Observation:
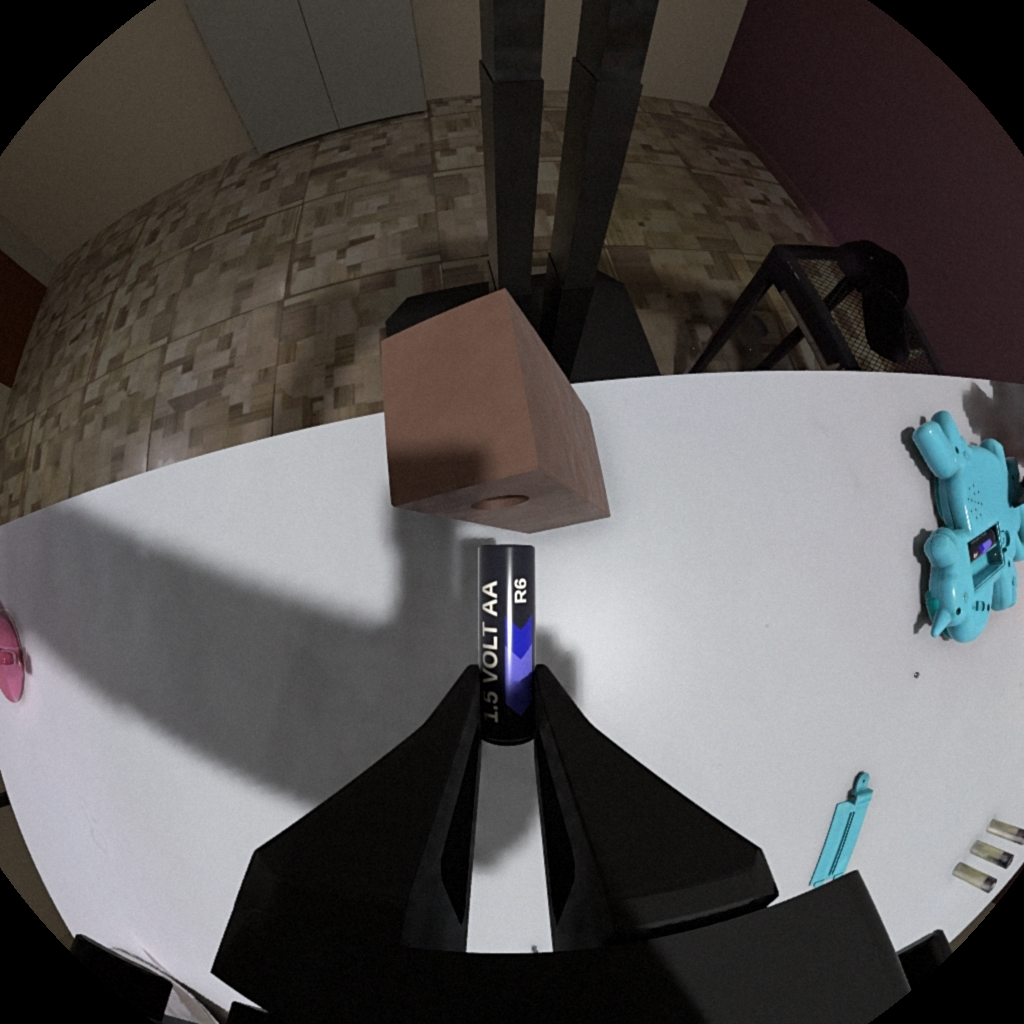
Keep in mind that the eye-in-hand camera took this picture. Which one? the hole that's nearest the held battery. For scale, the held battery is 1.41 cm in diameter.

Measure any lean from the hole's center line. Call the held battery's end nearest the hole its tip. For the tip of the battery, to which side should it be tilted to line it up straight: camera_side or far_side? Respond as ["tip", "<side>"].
["tip", "far_side"]

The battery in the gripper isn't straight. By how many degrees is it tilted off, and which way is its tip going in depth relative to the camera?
2°, tip toward the camera

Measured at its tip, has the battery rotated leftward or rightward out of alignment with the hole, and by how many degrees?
Rightward, 8°

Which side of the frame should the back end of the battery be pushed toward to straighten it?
Right

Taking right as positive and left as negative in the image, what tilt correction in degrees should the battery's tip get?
-8°
